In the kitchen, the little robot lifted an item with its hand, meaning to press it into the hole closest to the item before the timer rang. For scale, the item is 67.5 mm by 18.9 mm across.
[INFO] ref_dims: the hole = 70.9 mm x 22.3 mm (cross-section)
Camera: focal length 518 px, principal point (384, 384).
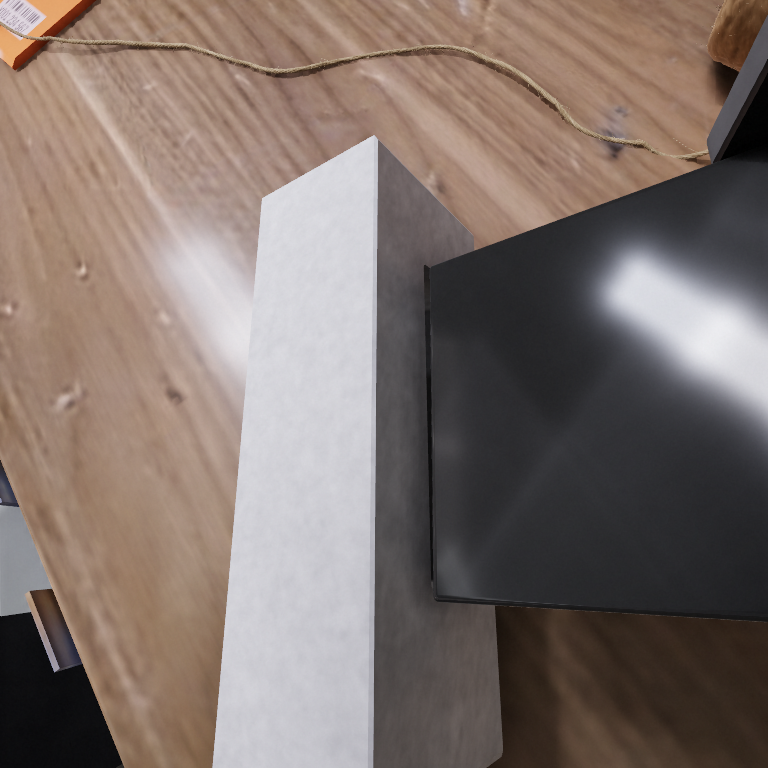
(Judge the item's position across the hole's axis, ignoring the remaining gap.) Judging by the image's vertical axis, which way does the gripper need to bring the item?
Up

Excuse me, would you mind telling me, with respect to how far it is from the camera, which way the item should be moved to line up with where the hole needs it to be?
Farther from the camera

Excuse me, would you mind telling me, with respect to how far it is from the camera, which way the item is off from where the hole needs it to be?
Too near the camera

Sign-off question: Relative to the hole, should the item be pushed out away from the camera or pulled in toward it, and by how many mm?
Out away from the camera, 9.1 mm

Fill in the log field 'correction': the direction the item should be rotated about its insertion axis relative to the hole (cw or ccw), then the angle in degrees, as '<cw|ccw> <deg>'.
ccw 2.3

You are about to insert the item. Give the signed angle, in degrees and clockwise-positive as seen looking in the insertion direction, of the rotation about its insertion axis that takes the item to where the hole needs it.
-2.3°
